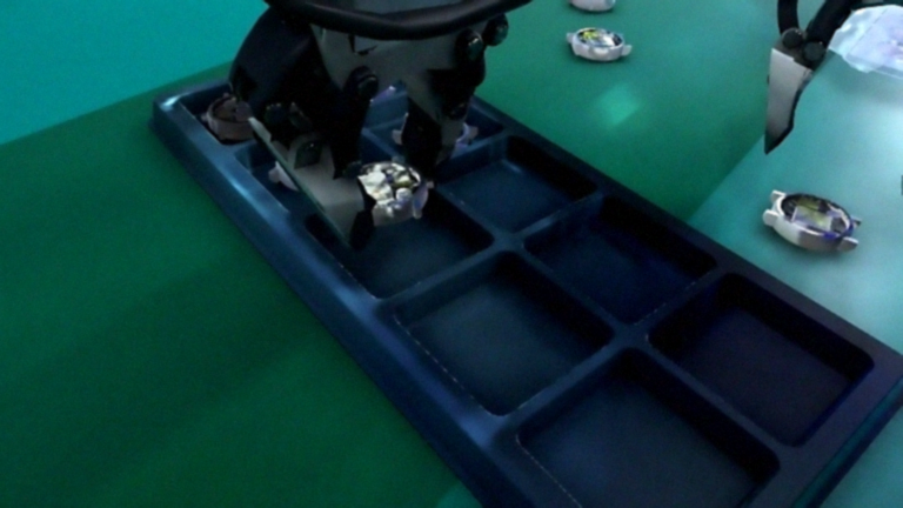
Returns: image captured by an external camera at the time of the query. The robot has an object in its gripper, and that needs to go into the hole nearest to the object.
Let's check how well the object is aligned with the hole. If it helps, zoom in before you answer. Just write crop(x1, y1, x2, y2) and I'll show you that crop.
crop(160, 10, 580, 430)
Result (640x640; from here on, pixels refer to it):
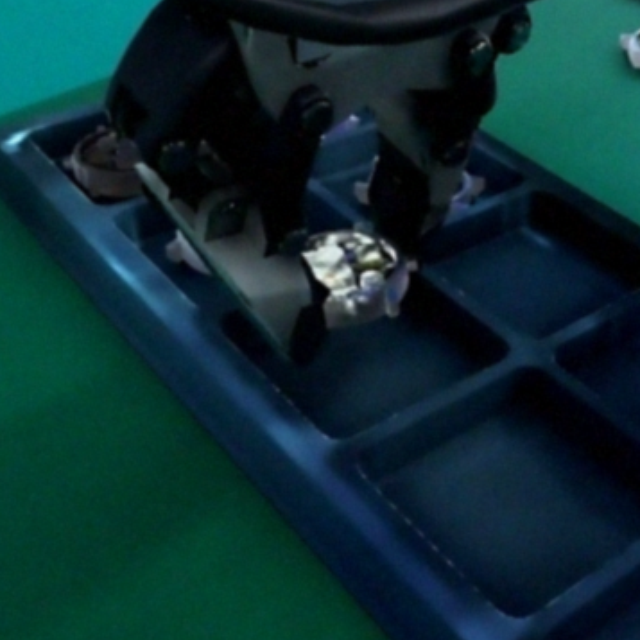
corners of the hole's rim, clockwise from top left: [209, 320], [386, 249], [518, 351], [334, 446]
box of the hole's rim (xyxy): [209, 249, 518, 446]
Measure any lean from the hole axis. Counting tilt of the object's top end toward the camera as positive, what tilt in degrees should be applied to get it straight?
2°
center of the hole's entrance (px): [363, 335]
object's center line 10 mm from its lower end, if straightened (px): [343, 263]
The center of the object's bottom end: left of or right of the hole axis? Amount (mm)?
left, 5.6 mm
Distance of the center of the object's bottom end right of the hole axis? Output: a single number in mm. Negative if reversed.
-5.6
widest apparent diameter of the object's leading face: 127 px
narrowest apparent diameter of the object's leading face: 72 px
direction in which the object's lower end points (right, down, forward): [0.05, 0.77, 0.64]
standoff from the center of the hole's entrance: 8.6 mm
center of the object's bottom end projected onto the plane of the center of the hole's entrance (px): [343, 315]
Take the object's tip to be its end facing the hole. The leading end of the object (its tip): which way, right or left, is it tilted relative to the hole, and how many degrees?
Right, 6°
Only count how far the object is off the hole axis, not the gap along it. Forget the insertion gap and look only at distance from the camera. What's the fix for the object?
Move it toward the camera.
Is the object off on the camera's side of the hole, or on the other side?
the other side
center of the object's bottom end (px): [343, 292]
